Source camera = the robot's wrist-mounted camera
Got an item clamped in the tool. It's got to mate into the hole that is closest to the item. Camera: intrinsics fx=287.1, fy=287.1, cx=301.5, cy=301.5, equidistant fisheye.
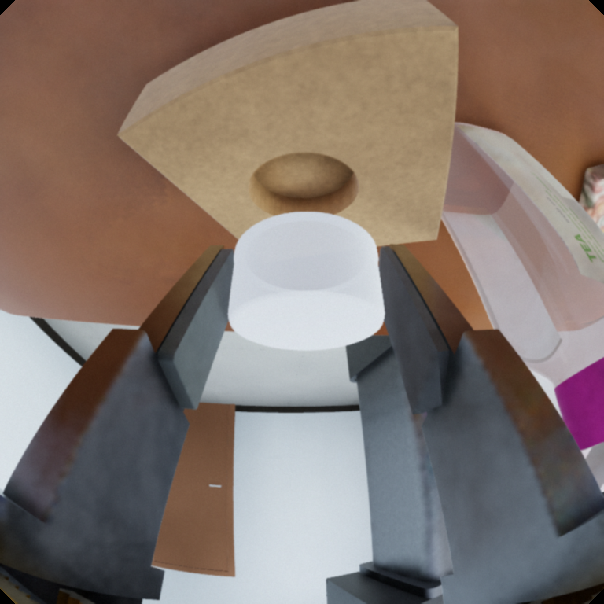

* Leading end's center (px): (306, 261)
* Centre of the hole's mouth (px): (303, 191)
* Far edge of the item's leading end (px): (306, 295)
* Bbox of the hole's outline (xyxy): [248, 152, 359, 220]
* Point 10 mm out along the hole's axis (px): (304, 213)
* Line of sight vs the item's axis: 55.4°
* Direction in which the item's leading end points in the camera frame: [0.00, -0.89, 0.45]
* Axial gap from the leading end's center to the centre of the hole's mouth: 34 mm
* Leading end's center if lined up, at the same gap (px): (305, 276)
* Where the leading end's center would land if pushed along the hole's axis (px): (304, 171)
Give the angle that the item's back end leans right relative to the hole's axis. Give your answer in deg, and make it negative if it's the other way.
-0.5
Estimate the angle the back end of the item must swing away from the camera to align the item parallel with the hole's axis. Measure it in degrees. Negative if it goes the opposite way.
10.5
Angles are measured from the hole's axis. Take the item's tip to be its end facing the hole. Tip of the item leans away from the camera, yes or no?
Yes
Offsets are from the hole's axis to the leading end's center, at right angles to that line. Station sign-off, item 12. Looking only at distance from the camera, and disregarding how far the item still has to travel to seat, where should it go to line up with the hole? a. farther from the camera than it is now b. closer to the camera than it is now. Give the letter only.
a
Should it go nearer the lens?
No
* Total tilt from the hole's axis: 10.5°
